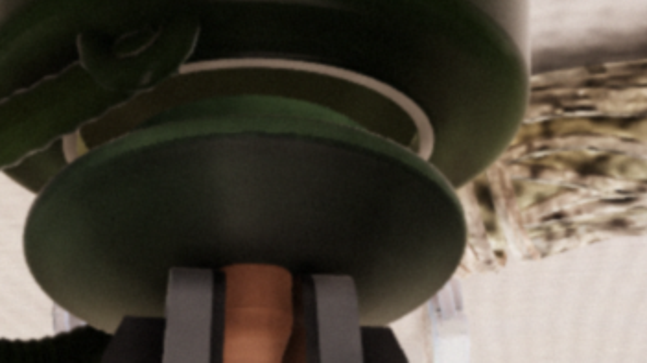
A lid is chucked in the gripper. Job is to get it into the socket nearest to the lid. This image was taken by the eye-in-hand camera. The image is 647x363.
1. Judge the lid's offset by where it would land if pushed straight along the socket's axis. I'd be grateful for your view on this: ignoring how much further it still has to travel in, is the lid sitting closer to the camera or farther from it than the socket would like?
closer

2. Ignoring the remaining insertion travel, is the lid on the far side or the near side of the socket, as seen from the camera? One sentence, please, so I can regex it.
It is on the near side.

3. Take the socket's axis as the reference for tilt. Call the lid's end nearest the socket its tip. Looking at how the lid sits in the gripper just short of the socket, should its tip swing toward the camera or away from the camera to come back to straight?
Its tip should swing 9.1° toward the camera.

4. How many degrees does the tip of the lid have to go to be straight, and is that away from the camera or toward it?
9.1°, toward the camera

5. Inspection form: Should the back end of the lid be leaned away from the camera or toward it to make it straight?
The back end should be leaned 9.1° away from the camera.
